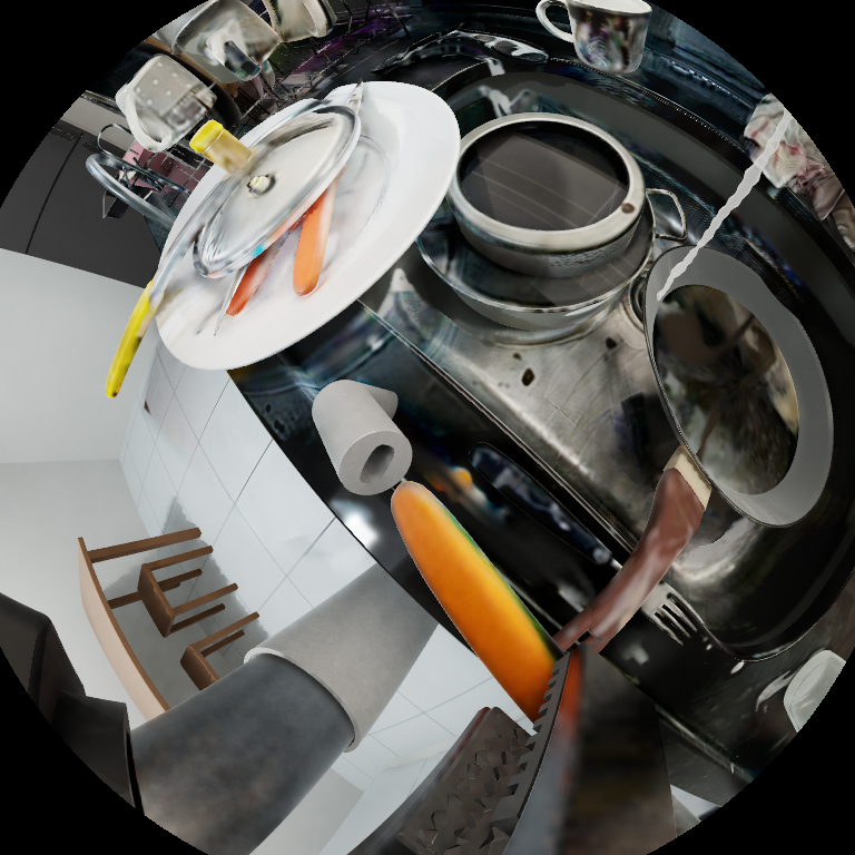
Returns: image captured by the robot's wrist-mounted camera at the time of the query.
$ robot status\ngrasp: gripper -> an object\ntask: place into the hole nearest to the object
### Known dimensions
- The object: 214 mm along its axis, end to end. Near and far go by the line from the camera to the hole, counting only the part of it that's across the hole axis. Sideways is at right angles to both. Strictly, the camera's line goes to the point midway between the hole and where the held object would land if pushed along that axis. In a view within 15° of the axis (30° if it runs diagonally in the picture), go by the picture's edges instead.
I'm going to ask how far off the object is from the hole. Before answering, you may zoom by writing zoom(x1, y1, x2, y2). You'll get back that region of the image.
zoom(280, 340, 580, 640)
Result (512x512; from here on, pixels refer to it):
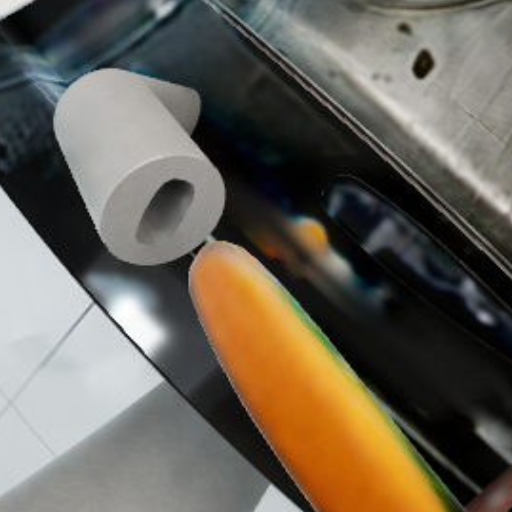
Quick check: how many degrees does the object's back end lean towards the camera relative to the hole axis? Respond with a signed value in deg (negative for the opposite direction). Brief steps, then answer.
Leading end at x=206, y=258
50 mm back along its center line: x=366, y=481
If it were straight, that would be at x=368, y=480
The difference has a component of 1.0 px towards the camera
At about 1.6 px/mm, that's 1.0 / 1.6 = 0.6 mm
Its back end leans asin(0.6 / 50) = 1° that way, so its leading end points away from the camera
So: +1
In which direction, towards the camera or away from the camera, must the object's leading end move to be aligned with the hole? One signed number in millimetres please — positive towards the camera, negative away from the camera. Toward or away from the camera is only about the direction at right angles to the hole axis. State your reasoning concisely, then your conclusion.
Leading end at x=206, y=258, hole at x=165, y=213
Gap along the axis ≈ 22.2 mm
Pushed straight in, it lands at x=162, y=192
Its miss has a component of 19.4 px towards the camera
Scale that way ≈ 3.45 px/mm
Offset = 19.4 / 3.45 = 5.6 mm
So: -5.6
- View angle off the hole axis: 43°
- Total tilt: 1°
